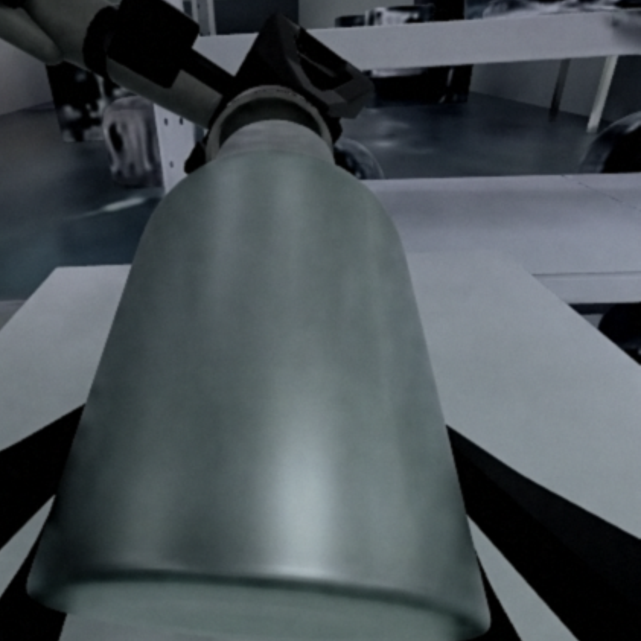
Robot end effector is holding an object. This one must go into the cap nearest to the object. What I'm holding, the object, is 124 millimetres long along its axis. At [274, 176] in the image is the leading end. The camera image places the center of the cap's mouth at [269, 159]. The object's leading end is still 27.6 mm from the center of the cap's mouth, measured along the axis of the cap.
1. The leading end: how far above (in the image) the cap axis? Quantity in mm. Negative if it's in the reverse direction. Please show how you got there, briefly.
Leading end at [274, 176], cap at [269, 159]
Gap along the axis ≈ 27.6 mm
Pushed straight in, it lands at [274, 158]
Its miss has a component of 1.0 px toward the top of the picture
Scale that way ≈ 2.51 px/mm
Offset = 1.0 / 2.51 = 0.4 mm
So: 0.4
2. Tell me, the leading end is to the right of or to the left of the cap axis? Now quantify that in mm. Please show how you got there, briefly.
Leading end at [274, 176], cap at [269, 159]
Gap along the axis ≈ 27.6 mm
Pushed straight in, it lands at [274, 158]
Its miss has a component of 5.3 px to the right
Scale that way ≈ 2.49 px/mm
Offset = 5.3 / 2.49 = 2.1 mm
So: Right, 2.1 mm
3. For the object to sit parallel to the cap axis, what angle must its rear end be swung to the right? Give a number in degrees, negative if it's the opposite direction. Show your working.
Leading end at [274, 176]
50 mm back along its center line: [269, 283]
If it were straight, that would be at [273, 228]
The difference has a component of 3.2 px to the left
At about 3.83 px/mm, that's 3.2 / 3.83 = 0.8 mm
Its rear end leans asin(0.8 / 50) = 1° that way, so its leading end points to the right
So: 1
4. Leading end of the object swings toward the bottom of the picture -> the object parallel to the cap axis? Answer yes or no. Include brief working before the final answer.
Leading end at [274, 176]
50 mm back along its center line: [269, 283]
If it were straight, that would be at [273, 228]
The difference has a component of 59.8 px toward the bottom of the picture
At about 3.48 px/mm, that's 59.8 / 3.48 = 17.2 mm
Its rear end leans asin(17.2 / 50) = 20° that way, so its leading end points toward the top of the picture
So: Yes
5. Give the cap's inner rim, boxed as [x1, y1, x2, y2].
[211, 96, 328, 214]
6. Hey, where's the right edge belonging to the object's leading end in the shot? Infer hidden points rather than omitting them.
[335, 177]
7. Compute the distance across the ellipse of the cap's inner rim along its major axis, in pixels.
119 px
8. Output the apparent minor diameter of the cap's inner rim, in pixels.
116 px
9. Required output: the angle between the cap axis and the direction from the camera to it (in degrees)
13°
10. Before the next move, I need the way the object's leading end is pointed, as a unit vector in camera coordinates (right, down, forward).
[0.06, -0.73, 0.68]
